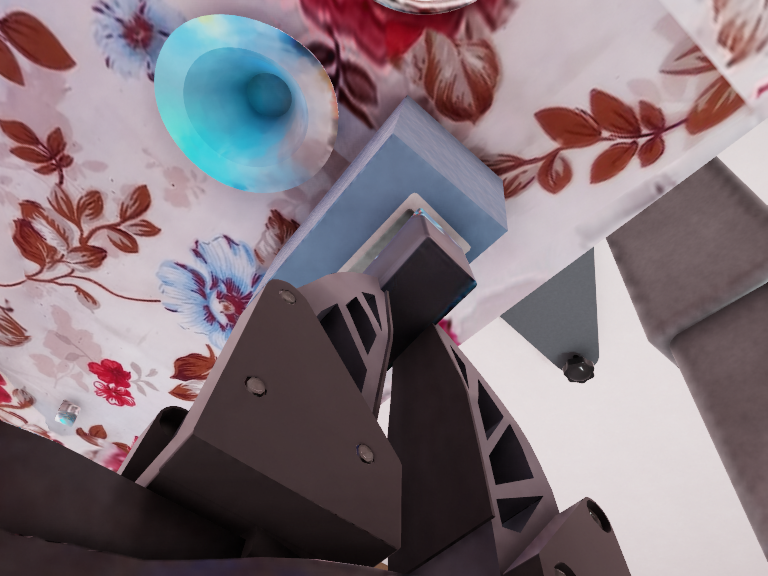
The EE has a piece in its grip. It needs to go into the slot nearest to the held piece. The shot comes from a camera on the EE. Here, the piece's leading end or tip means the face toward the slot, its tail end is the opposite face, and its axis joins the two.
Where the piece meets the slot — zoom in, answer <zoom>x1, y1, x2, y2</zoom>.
<zoom>270, 150, 520, 400</zoom>
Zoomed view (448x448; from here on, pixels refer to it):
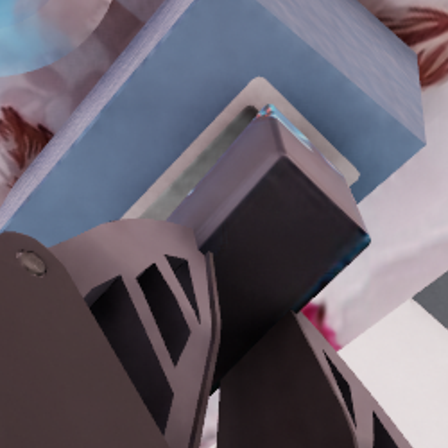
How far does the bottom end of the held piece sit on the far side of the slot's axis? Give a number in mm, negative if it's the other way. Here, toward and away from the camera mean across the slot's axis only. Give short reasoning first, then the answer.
Leading end at (225, 230), slot at (211, 222)
Gap along the axis ≈ 9.3 mm
Pushed straight in, it lands at (232, 200)
Its miss has a component of 25.5 px to the near side
Scale that way ≈ 4.64 px/mm
Offset = 25.5 / 4.64 = 5.5 mm
Answer: -5.5
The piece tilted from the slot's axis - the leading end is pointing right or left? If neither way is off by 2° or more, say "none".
left
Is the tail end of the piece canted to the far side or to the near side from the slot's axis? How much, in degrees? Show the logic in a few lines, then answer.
Leading end at (225, 230)
20 mm back along its center line: (230, 284)
If it were straight, that would be at (209, 304)
The difference has a component of 21.7 px to the near side
At about 5.17 px/mm, that's 21.7 / 5.17 = 4.2 mm
Its tail end leans asin(4.2 / 20) = 12° that way, so its leading end points to the far side
Answer: 12° to the near side
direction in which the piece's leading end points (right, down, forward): [-0.02, -0.42, 0.91]
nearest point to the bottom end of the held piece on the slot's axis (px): (204, 252)
